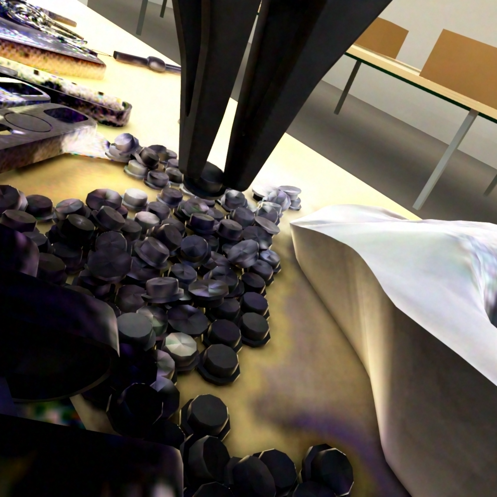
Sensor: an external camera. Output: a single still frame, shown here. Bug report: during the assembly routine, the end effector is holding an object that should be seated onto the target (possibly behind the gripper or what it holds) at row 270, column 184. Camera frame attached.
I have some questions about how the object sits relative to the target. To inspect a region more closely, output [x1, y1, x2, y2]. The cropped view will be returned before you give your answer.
[80, 120, 270, 310]
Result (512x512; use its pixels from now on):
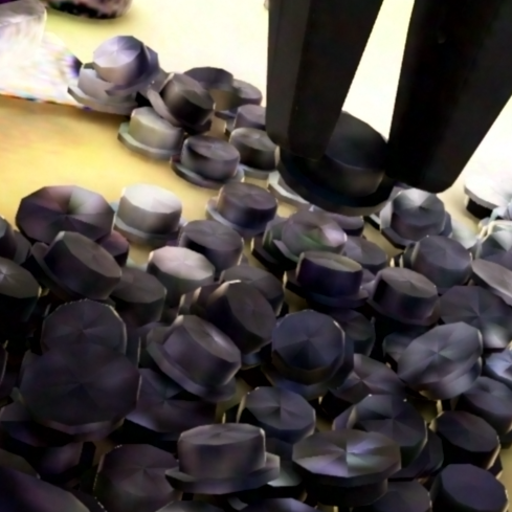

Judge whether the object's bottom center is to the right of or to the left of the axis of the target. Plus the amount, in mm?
Left, 2.6 mm

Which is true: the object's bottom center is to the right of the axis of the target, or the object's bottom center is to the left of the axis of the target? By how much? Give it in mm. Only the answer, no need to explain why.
Left, 2.6 mm

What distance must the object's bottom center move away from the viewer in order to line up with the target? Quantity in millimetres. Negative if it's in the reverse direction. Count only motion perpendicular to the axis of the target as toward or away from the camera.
6.3

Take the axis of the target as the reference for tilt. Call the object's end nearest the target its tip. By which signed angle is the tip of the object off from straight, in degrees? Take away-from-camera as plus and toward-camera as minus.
+12°
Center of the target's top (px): [280, 406]
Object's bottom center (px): [332, 174]
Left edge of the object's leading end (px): [275, 149]
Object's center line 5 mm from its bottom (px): [349, 139]
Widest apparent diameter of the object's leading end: 122 px
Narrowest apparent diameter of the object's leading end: 69 px
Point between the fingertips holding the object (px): [352, 171]
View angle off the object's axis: 55 degrees
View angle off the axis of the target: 56 degrees
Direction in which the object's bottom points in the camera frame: [-0.41, 0.66, 0.63]
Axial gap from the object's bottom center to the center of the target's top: 35.2 mm
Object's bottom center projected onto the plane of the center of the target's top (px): [251, 427]
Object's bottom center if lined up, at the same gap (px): [362, 161]
